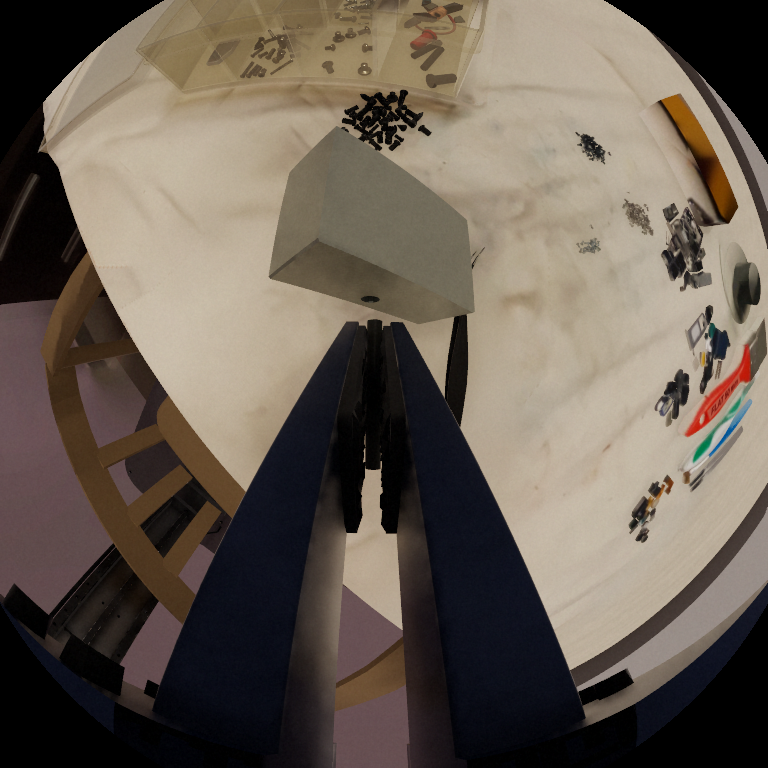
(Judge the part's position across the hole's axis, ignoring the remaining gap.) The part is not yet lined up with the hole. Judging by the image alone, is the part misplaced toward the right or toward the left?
Toward the right
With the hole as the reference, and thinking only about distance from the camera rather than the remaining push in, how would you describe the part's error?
Further from the camera than the target
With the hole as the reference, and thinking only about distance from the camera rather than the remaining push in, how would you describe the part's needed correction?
Closer to the camera
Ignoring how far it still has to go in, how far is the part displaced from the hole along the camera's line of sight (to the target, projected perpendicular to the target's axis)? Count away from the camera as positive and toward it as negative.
+4.1 mm
